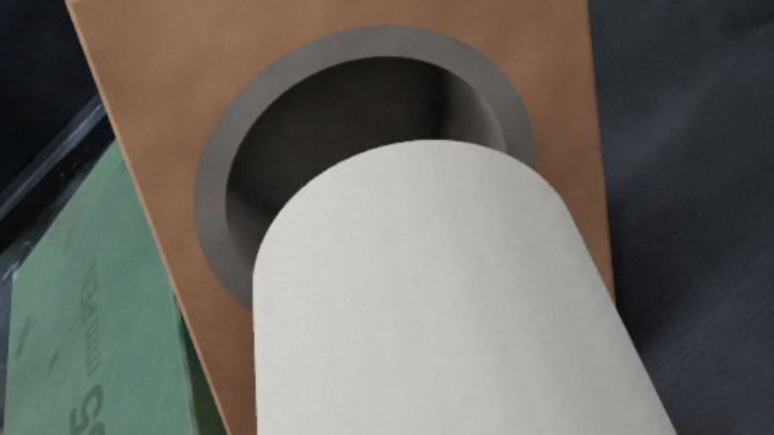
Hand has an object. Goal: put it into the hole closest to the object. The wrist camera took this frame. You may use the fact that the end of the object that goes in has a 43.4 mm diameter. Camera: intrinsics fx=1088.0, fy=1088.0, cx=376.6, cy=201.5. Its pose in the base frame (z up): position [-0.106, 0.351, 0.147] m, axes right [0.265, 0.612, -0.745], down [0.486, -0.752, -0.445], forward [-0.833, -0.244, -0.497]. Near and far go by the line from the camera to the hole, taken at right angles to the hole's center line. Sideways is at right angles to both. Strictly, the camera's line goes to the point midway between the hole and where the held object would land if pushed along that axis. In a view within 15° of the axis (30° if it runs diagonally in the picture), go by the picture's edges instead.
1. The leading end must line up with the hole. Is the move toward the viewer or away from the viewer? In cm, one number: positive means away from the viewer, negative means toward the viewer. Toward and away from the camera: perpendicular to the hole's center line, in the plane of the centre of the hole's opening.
0.1
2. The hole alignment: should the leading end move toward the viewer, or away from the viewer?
away
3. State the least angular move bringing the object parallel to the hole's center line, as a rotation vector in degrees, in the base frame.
[0, 5, 7]
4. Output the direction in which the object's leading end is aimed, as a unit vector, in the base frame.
[-0.99, 0.13, -0.09]
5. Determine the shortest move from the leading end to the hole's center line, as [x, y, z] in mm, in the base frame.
[0.0, -0.3, -0.7]
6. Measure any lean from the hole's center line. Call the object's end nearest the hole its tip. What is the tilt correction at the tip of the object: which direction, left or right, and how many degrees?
Left, 9°
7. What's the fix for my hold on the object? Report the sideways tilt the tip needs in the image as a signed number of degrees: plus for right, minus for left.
-9°
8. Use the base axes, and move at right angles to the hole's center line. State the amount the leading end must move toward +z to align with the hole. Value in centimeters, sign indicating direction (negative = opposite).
-0.1
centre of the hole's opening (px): (370,192)
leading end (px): (417,279)
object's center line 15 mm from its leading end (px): (435,353)
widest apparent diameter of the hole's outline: 292 px
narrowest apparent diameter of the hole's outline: 244 px
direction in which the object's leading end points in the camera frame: [-0.12, -0.54, 0.84]
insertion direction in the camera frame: [-0.27, -0.49, 0.83]
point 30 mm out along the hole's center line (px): (431,304)
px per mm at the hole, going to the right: 6.6
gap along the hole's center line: 2.5 cm
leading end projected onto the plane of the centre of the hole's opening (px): (368,189)
